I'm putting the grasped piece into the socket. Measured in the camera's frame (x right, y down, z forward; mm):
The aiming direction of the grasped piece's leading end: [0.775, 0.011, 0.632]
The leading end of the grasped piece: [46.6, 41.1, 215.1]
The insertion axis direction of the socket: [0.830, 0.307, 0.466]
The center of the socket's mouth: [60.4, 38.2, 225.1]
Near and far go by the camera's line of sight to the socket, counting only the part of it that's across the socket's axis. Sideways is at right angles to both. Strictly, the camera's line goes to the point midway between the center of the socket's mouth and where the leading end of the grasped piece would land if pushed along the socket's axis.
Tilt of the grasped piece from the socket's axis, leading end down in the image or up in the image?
up
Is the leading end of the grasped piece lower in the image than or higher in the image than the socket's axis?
lower
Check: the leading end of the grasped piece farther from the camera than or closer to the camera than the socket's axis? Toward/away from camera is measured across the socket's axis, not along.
closer
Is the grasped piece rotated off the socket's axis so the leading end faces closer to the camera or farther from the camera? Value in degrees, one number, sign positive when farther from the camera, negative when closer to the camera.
11
